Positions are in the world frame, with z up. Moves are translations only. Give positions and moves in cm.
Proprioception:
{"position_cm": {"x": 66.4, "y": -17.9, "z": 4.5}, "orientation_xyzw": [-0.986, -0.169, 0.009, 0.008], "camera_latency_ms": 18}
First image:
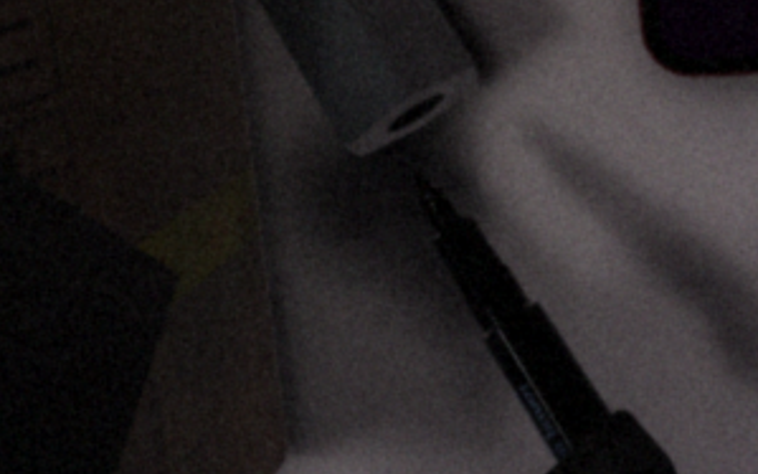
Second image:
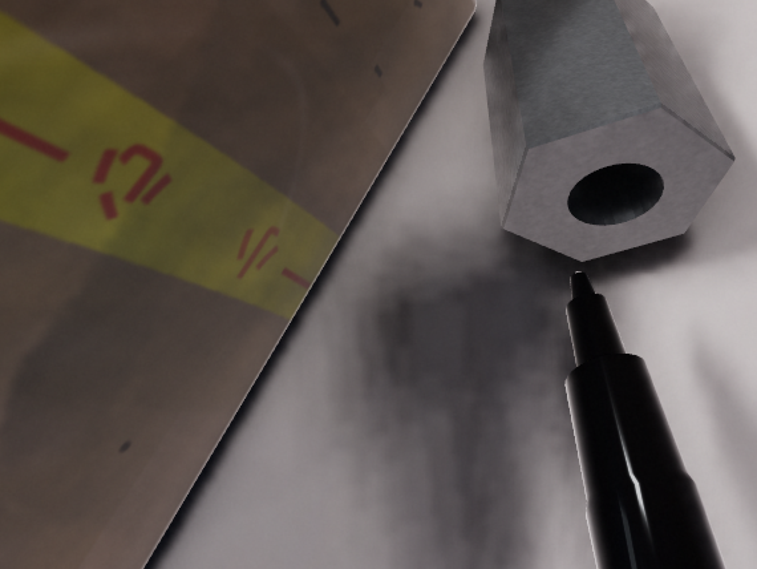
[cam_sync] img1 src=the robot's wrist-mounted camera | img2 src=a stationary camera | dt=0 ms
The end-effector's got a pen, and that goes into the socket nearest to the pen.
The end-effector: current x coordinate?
66.4 cm
